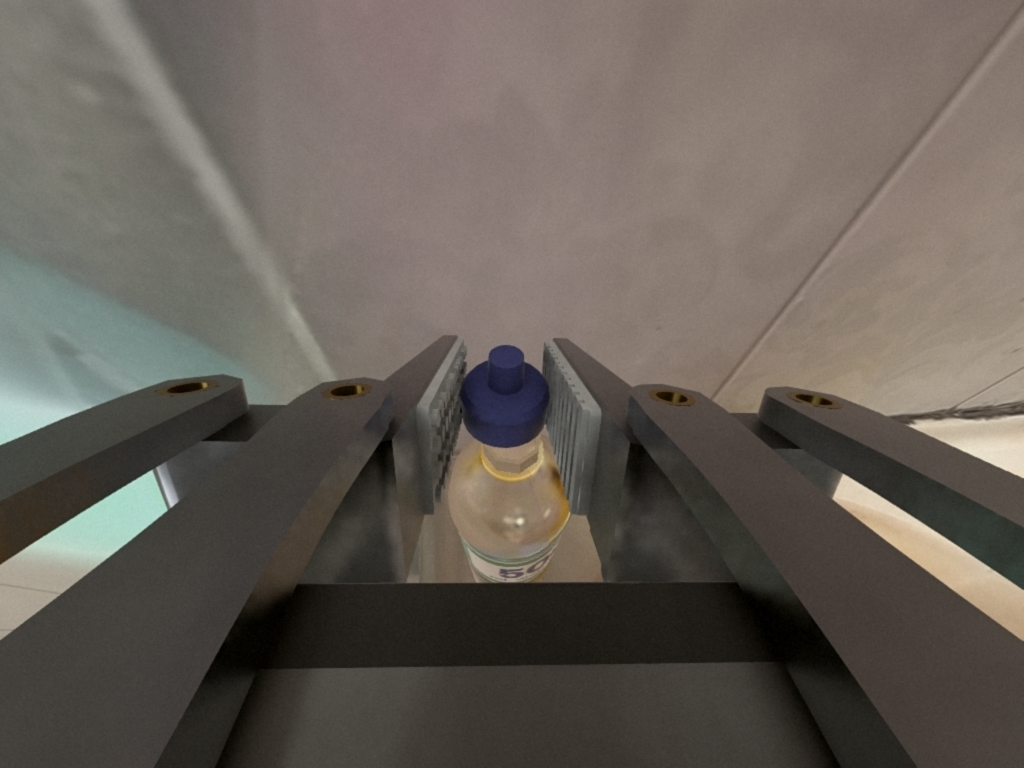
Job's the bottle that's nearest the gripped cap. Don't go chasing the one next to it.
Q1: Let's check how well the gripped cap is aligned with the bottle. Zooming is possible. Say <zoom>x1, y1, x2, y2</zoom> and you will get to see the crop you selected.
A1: <zoom>370, 330, 550, 510</zoom>
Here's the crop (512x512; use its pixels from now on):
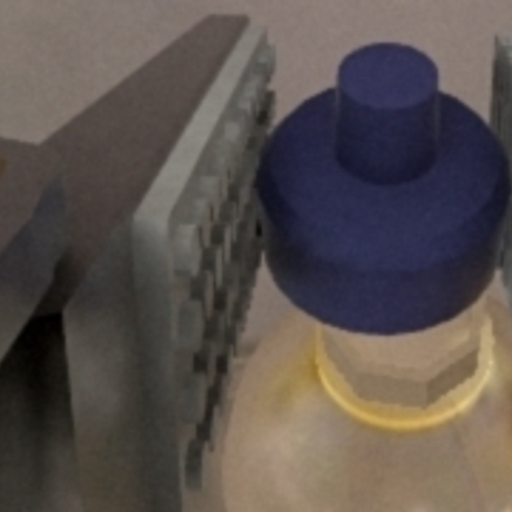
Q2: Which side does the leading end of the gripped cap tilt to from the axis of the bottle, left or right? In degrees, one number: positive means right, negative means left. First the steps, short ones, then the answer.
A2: Leading end at (382, 234)
20 mm back along its center line: (387, 91)
If it were straight, that would be at (381, 103)
The difference has a component of 5.9 px right
At about 11.25 px/mm, that's 5.9 / 11.25 = 0.5 mm
Its top leans asin(0.5 / 20) = 1° that way, so its leading end points left
So: -1
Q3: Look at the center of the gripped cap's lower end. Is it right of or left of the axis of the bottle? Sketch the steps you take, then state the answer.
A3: Leading end at (382, 234), bottle at (405, 305)
Gap along the axis ≈ 14.9 mm
Pushed straight on, it lands at (383, 309)
Its miss has a component of 22.2 px left
Scale that way ≈ 8.56 px/mm
Offset = 22.2 / 8.56 = 2.6 mm
So: left
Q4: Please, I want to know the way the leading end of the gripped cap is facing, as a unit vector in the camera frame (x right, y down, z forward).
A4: [-0.04, 0.70, 0.71]
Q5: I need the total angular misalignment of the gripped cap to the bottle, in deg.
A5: 4 degrees
